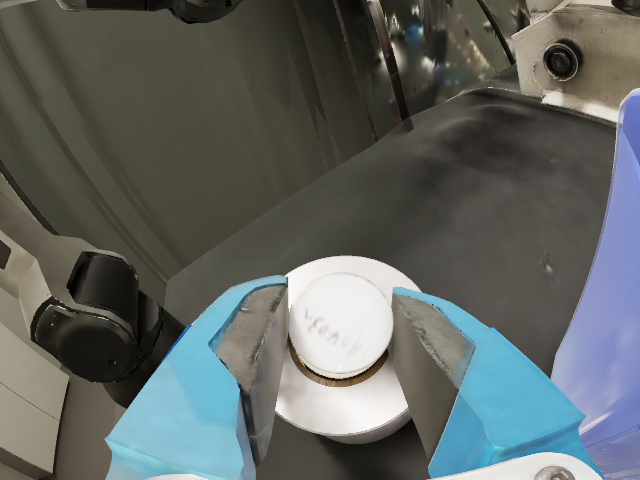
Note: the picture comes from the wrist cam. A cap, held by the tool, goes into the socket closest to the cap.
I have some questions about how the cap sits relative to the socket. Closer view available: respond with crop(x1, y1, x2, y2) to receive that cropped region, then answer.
crop(270, 250, 450, 430)
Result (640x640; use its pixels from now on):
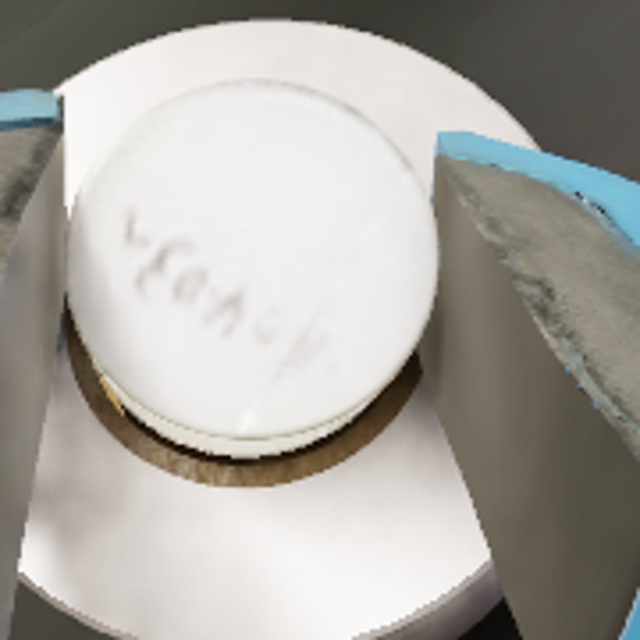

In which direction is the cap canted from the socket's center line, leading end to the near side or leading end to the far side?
far side

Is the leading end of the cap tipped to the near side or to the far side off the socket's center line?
far side

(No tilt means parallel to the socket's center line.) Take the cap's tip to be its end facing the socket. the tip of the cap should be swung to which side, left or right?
right

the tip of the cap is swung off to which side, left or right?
left
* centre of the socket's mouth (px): (248, 306)
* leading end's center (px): (246, 290)
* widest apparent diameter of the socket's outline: 327 px
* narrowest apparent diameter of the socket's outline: 300 px
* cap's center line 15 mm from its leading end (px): (249, 267)
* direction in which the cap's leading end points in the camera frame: [0.04, 0.46, 0.88]
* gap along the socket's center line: 4.9 mm
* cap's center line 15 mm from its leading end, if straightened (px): (234, 243)
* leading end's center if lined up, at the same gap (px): (244, 292)
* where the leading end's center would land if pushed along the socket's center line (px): (250, 304)
